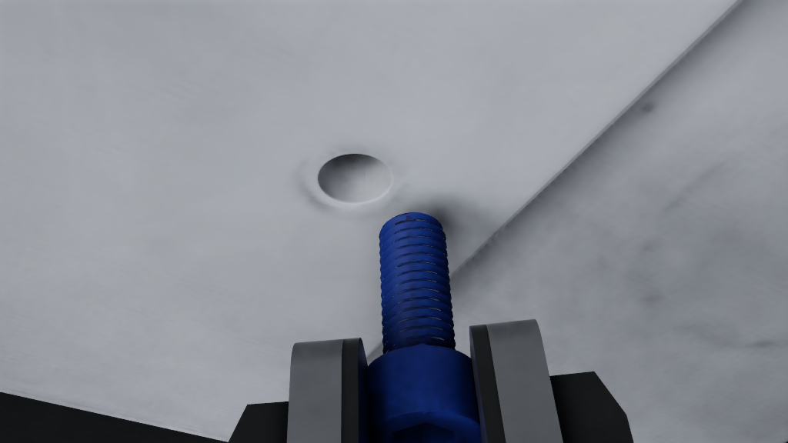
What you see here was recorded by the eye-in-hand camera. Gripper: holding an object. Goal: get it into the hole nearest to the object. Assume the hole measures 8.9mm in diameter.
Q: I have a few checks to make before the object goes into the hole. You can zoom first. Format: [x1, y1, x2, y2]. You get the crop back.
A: [160, 13, 590, 443]
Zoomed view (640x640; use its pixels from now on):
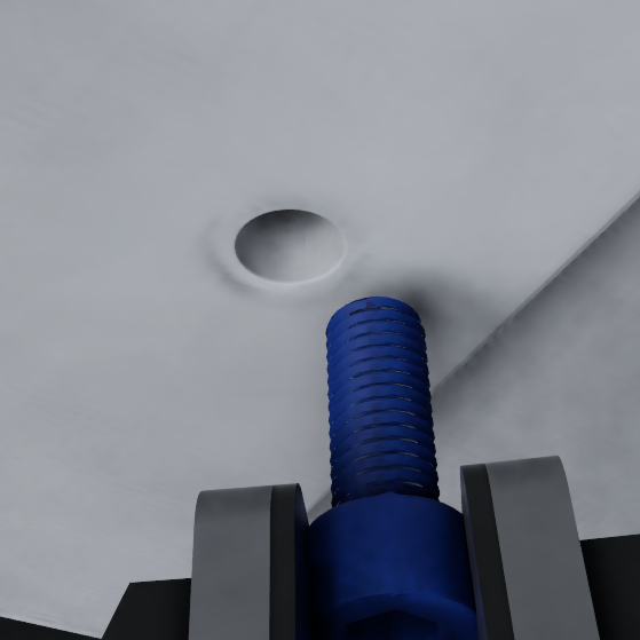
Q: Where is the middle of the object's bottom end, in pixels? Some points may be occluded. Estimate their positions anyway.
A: (375, 328)
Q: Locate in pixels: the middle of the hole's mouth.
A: (290, 248)
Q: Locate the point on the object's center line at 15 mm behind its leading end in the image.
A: (384, 481)
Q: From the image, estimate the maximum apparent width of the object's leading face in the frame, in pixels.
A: 99 px
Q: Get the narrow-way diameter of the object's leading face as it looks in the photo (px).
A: 63 px
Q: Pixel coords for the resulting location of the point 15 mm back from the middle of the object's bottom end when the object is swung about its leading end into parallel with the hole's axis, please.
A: (381, 482)
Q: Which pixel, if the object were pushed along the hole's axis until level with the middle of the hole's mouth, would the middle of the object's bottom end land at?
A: (373, 280)
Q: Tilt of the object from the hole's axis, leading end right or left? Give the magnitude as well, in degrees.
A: left, 0.7°
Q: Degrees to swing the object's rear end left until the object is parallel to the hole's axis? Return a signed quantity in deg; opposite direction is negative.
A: +0.7
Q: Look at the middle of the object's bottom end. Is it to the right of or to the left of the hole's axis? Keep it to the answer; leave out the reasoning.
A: right
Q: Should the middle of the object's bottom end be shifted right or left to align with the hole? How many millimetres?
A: left, 7 mm
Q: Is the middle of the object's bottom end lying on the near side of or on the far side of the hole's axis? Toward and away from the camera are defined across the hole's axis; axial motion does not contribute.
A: far side
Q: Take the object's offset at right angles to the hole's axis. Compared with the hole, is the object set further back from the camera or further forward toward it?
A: Further back
